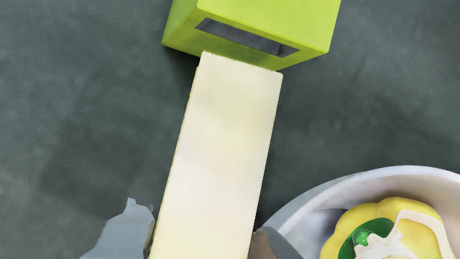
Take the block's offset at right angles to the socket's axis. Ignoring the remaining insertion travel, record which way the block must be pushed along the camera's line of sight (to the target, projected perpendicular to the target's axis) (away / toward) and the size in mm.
Away, 4 mm
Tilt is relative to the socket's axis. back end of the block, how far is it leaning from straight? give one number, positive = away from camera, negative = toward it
-13°
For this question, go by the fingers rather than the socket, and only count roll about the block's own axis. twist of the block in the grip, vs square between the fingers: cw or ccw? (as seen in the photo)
ccw
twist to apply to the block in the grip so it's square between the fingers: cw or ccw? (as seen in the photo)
cw
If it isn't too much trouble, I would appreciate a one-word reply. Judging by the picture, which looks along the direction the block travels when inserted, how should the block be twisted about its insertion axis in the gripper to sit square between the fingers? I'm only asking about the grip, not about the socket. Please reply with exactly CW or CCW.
CW
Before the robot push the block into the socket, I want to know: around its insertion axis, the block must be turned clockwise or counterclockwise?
Clockwise
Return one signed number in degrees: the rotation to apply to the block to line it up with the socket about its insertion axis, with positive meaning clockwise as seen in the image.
9
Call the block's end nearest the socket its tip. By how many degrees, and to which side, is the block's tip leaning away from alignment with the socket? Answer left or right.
2 degrees, left
